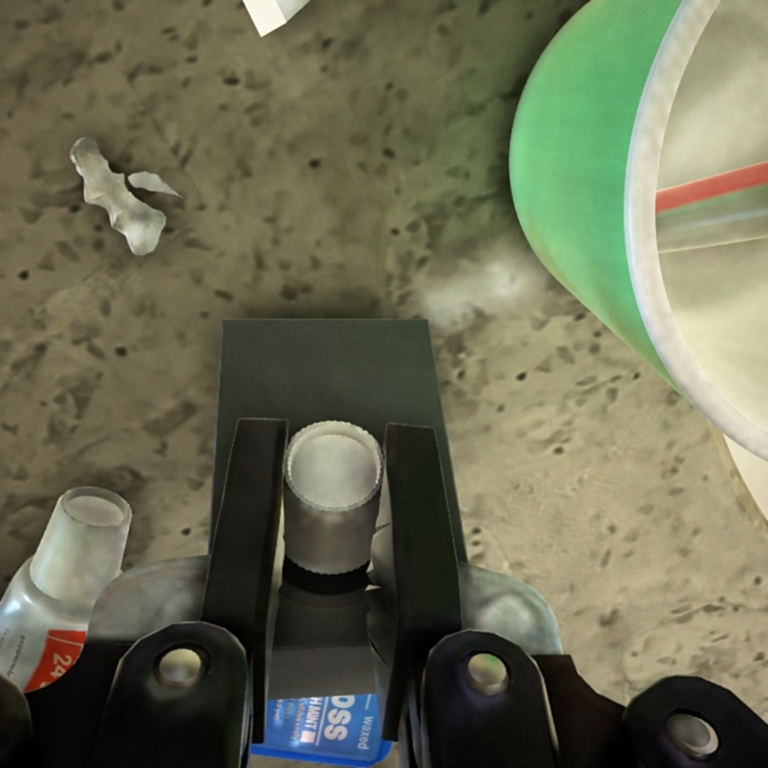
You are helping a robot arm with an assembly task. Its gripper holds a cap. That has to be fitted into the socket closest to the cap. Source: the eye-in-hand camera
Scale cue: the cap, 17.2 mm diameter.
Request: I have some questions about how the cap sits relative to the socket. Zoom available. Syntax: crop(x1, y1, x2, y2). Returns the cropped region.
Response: crop(190, 390, 450, 650)
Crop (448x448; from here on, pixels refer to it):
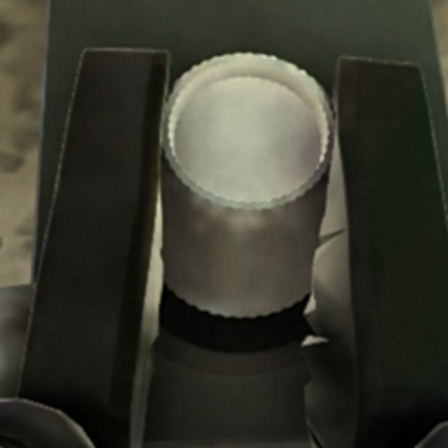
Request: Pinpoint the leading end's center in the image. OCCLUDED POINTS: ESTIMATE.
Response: [241, 229]
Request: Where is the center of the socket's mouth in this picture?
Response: [239, 249]
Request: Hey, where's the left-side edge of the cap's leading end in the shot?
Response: [144, 222]
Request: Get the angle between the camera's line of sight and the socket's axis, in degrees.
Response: 29 deg
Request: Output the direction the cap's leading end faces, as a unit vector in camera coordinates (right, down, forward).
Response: [-0.09, 0.59, 0.80]
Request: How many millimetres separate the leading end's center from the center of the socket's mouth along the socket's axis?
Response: 3.1 mm
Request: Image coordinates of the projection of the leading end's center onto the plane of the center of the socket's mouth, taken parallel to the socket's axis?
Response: [240, 246]
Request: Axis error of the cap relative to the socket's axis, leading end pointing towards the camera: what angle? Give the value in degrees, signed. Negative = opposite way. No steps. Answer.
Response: -3
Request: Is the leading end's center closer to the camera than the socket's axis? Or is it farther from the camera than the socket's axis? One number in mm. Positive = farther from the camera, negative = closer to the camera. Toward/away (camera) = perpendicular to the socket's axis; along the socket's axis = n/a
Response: 0.3
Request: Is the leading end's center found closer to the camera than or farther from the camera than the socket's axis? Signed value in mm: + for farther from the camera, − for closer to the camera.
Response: 0.3
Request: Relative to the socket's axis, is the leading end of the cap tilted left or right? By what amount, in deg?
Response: 0 deg
